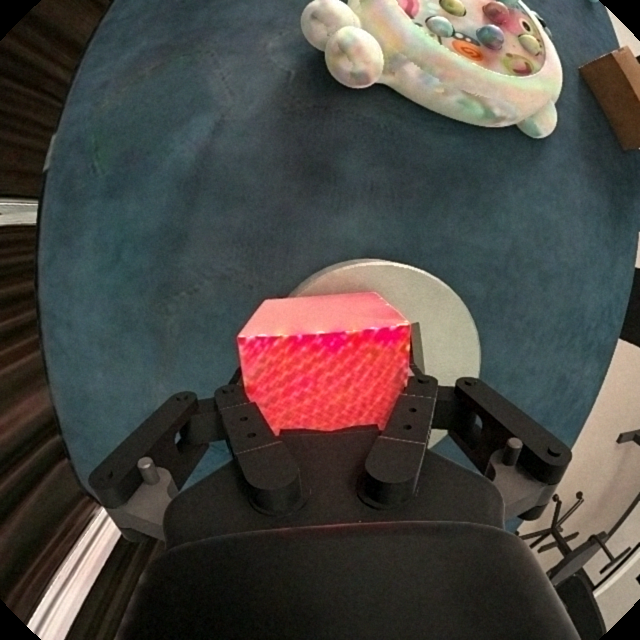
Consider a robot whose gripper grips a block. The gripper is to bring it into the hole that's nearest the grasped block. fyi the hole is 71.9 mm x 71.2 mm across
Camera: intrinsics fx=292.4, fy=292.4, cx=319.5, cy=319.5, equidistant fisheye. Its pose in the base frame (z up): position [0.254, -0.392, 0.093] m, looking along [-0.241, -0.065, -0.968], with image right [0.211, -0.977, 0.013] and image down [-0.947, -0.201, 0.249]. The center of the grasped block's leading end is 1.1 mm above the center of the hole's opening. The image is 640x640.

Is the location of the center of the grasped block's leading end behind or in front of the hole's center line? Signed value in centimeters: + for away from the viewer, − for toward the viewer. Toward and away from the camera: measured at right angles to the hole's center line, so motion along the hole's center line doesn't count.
-3.48
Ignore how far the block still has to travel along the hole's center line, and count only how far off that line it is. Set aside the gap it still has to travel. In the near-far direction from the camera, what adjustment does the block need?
Move it farther from the camera.
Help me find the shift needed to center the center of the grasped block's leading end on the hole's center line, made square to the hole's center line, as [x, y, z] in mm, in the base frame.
[-17.7, -40.5, 0.0]
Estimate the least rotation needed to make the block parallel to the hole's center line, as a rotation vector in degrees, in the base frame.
[0, 1, 0]
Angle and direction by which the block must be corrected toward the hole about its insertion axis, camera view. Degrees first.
10° counterclockwise
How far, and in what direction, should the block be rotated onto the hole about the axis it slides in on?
10 degrees counterclockwise
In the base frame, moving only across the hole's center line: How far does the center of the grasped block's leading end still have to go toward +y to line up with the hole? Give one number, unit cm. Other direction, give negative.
-4.05
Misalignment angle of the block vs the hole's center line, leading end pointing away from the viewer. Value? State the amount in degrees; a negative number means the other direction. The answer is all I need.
-1
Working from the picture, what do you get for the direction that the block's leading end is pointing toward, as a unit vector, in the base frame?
[0.01, 0.00, -1.00]
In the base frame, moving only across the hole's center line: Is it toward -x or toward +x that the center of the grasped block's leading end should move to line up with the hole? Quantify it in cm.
1.77 cm -x
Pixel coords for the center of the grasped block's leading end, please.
[323, 349]
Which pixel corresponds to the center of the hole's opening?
[376, 383]
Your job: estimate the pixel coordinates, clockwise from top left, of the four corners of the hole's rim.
[311, 347], [419, 321], [429, 412], [336, 436]
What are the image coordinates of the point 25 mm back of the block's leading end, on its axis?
[324, 365]
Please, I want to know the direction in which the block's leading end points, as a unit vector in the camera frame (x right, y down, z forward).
[-0.01, -0.26, 0.97]
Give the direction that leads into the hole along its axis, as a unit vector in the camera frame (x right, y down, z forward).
[-0.01, -0.25, 0.97]
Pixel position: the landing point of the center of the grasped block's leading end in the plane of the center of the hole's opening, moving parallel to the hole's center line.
[323, 348]
